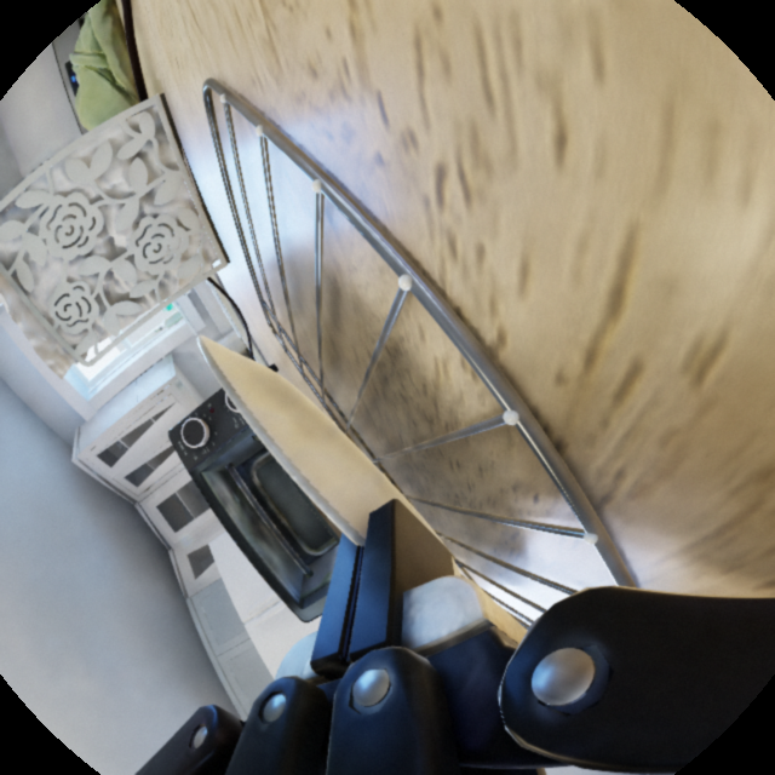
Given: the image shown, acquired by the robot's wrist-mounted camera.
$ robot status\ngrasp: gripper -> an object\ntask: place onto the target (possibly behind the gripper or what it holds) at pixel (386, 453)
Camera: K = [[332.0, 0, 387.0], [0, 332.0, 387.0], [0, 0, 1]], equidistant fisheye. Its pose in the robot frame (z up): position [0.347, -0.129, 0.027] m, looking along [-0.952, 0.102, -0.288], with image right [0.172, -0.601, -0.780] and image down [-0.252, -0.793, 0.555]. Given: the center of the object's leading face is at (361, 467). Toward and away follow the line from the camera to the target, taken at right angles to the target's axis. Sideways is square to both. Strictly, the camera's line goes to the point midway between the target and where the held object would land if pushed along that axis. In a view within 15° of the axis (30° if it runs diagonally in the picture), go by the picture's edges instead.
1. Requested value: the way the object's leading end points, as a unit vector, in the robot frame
[0.00, 0.11, -0.99]
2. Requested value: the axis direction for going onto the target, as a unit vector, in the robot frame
[0.00, 0.00, -1.00]
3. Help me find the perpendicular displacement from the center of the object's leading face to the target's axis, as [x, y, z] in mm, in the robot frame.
[15.5, -0.9, 0.0]
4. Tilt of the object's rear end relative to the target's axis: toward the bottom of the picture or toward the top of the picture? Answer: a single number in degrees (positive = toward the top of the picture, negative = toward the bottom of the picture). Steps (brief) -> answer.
Leading end at (361, 467)
10 mm back along its center line: (344, 482)
If it were straight, that would be at (343, 480)
The difference has a component of 2.5 px toward the bottom of the picture
At about 2.27 px/mm, that's 2.5 / 2.27 = 1.1 mm
Its rear end leans asin(1.1 / 10) = 6° that way, so its leading end points toward the top of the picture
Answer: -6
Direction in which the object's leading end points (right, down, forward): [0.71, -0.64, 0.30]
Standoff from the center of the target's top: 10.2 mm
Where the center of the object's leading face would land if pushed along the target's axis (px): (379, 453)
